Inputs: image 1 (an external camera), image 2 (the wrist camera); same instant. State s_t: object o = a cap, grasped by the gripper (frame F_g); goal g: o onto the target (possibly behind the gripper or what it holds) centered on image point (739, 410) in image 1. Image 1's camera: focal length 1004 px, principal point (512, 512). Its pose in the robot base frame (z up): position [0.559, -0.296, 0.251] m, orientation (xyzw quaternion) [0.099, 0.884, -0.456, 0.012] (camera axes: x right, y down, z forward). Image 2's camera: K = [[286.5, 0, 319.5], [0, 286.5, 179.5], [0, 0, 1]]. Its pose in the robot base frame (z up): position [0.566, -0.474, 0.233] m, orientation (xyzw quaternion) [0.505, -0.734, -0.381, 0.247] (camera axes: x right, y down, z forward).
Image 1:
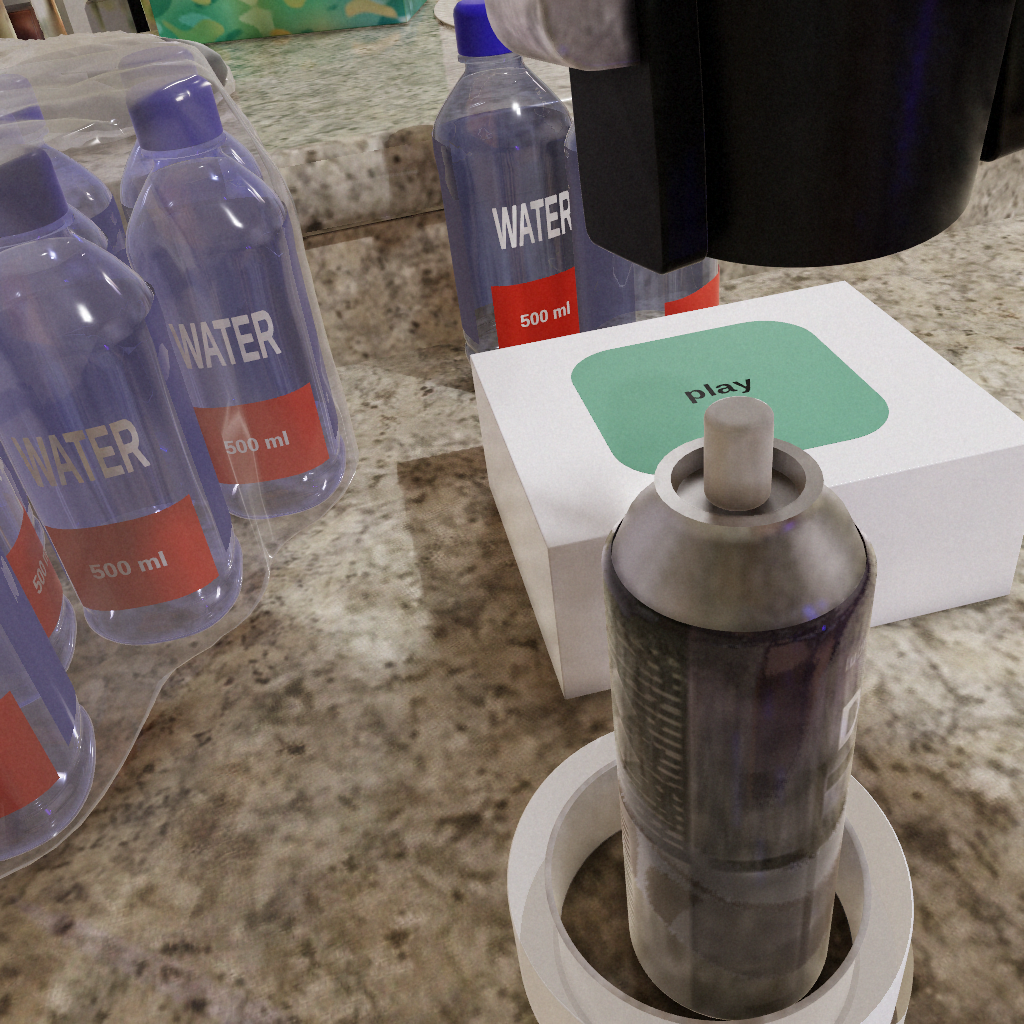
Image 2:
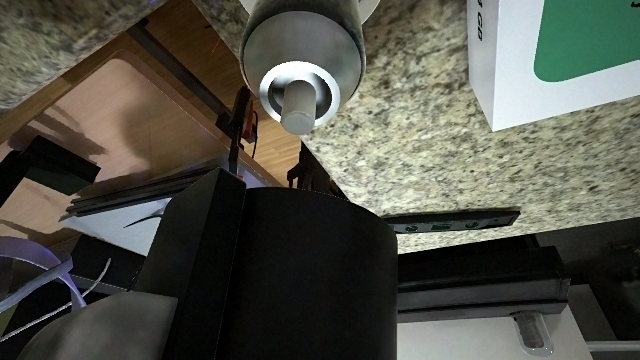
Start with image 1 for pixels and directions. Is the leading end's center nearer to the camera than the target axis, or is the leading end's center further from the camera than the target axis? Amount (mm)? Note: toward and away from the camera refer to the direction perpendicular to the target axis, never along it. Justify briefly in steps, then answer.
Image 1: leading end at (790, 180), target at (739, 410)
Image 2: leading end at (304, 235), target at (297, 124)
Let g be the gap along the axis, d the offset away from image 1's camera, and s the offset to the right in image 1
s ≈ 6.7 mm
In image 1 it looks 34.8 mm out along the axis: 0.86 g + 0.51 d - 0.01 s = 34.8
In image 2 it looks 5.0 mm across the axis (right is positive): 0.99 d + 0.13 s = 5.0
Solving: g = 38.1 mm, d = 4.2 mm
So: 4.2 mm further
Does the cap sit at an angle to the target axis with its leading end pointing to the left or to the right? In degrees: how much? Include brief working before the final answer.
Leading end at (790, 180)
20 mm back along its center line: (802, 44)
If it were straight, that would be at (797, 39)
The difference has a component of 5.2 px to the right
At about 7.45 px/mm, that's 5.2 / 7.45 = 0.7 mm
Its tail end leans asin(0.7 / 20) = 2° that way, so its leading end points to the left
So: 2 degrees left
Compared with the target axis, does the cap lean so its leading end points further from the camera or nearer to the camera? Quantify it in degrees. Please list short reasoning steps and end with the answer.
Leading end at (790, 180)
20 mm back along its center line: (802, 44)
If it were straight, that would be at (797, 39)
The difference has a component of 4.2 px nearer to the camera
At about 1.64 px/mm, that's 4.2 / 1.64 = 2.6 mm
Its tail end leans asin(2.6 / 20) = 7° that way, so its leading end points further from the camera
So: 7 degrees further
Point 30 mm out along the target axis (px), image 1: (742, 243)
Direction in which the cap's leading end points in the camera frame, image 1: [0.10, 0.72, 0.69]
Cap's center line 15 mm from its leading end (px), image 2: (293, 290)
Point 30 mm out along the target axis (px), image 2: (290, 198)
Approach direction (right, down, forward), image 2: [0.02, -0.81, 0.59]
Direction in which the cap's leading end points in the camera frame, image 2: [0.15, -0.82, 0.55]
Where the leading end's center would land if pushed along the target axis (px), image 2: (309, 138)
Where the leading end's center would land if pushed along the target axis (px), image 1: (779, 398)
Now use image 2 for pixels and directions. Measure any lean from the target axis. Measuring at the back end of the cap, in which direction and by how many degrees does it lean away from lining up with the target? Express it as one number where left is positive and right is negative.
+7°
